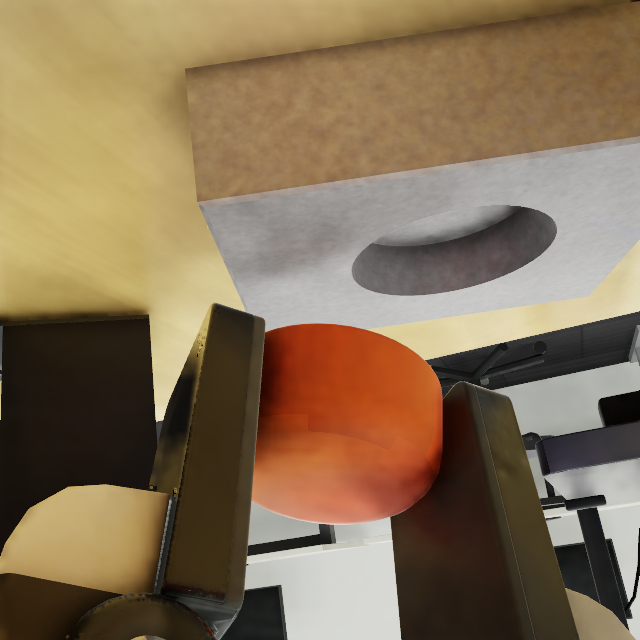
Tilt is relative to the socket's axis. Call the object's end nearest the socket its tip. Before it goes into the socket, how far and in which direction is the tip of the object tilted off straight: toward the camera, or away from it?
22° away from the camera
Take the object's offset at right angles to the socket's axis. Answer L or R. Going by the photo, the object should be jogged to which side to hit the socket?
R
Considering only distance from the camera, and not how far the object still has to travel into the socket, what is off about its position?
It is too close to the camera
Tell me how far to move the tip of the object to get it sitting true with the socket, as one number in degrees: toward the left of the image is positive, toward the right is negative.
10°
